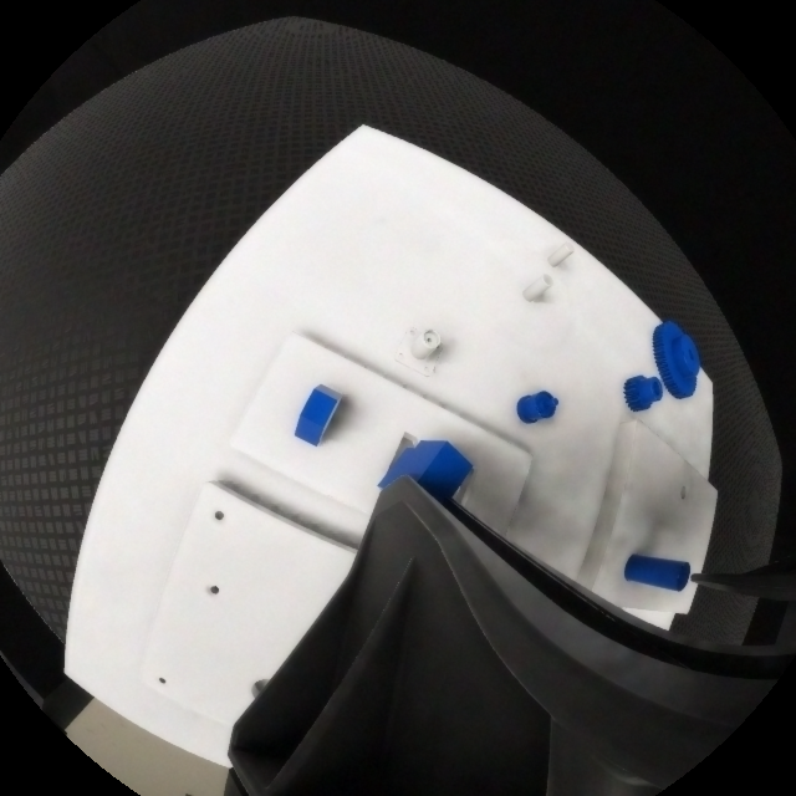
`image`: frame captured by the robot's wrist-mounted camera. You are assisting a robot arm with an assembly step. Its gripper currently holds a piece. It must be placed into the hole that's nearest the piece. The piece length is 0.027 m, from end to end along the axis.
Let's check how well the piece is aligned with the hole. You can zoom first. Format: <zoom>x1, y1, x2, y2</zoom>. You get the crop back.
<zoom>340, 400, 470, 530</zoom>
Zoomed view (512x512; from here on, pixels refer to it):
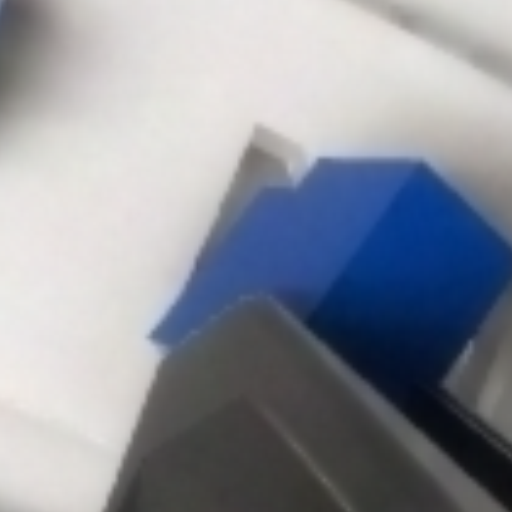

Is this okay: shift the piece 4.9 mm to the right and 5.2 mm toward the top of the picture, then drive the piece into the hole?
Not yet. Swing the piece's back end 9° to the left and 5° toward the top of the picture, pivoting on its leading end. Then make that move, and push it straight in.

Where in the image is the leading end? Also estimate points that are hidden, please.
(240, 290)

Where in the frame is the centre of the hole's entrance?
(265, 233)

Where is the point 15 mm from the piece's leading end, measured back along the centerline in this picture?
(317, 310)

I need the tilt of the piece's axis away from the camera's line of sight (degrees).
24°

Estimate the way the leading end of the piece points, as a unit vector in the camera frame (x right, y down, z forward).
[-0.39, 0.11, 0.91]

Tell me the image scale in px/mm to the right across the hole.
10.0

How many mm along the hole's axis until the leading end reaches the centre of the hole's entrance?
9.3 mm

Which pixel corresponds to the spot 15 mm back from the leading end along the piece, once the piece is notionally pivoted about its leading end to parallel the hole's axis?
(289, 294)

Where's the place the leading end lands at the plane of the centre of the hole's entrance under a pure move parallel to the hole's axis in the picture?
(215, 288)
